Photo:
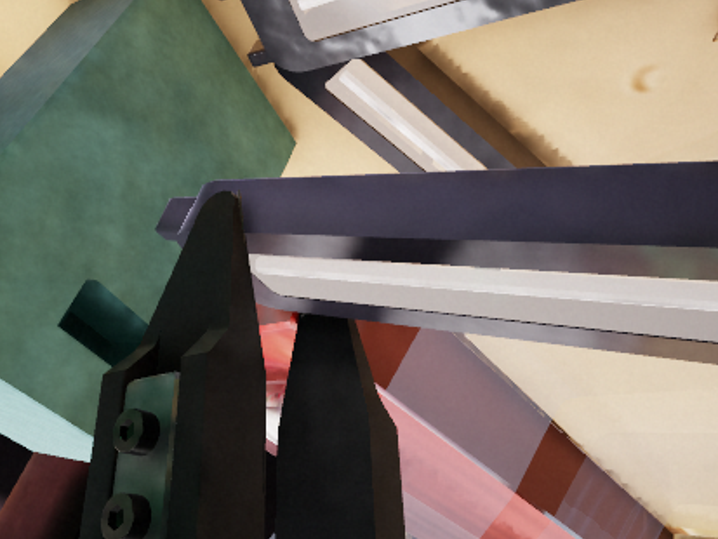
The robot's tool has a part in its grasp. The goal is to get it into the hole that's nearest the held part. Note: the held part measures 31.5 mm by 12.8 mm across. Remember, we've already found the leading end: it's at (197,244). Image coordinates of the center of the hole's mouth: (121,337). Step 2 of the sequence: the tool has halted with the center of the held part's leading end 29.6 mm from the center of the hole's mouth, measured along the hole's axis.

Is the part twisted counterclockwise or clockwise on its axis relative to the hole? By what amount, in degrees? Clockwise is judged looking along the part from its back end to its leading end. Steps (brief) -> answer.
Across its leading end, its midline runs from (189,260) to (205,227)
Matched to the hole, that would run from (188,259) to (207,229)
So it's rolled about 7° counterclockwise
Final answer: 7 degrees counterclockwise
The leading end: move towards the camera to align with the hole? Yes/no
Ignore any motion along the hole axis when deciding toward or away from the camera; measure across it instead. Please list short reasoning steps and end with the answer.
Leading end at (197,244), hole at (121,337)
Gap along the axis ≈ 29.6 mm
Pushed straight in, it lands at (109,253)
Its miss has a component of 10.6 px towards the camera
Scale that way ≈ 3.38 px/mm
Offset = 10.6 / 3.38 = 3.1 mm
Final answer: No
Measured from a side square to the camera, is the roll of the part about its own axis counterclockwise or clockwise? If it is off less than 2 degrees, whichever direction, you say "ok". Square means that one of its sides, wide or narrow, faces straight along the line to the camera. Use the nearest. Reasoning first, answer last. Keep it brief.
Across its leading end, its midline runs from (189,260) to (205,227)
Square to the camera, that would run from (196,263) to (198,224)
So it's rolled about 30° clockwise
Final answer: Clockwise
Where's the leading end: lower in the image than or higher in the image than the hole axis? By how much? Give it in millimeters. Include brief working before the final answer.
Leading end at (197,244), hole at (121,337)
Gap along the axis ≈ 29.6 mm
Pushed straight in, it lands at (109,253)
Its miss has a component of 84.9 px up in the image
Scale that way ≈ 4.11 px/mm
Offset = 84.9 / 4.11 = 20.7 mm
Final answer: 20.7 mm higher
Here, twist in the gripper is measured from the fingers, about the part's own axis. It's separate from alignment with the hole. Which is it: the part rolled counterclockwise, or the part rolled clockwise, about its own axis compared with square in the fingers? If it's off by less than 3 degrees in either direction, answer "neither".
Clockwise
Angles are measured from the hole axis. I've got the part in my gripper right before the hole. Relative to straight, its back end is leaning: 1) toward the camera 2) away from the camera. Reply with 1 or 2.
1
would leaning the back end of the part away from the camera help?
yes
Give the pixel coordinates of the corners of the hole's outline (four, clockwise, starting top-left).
(89,274), (175,347), (151,396), (57,325)
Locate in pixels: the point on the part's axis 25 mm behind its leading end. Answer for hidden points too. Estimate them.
(288,248)
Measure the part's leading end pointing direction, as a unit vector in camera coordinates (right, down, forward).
[-0.81, -0.02, 0.59]
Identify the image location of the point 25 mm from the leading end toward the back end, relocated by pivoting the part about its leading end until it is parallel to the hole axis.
(291,234)
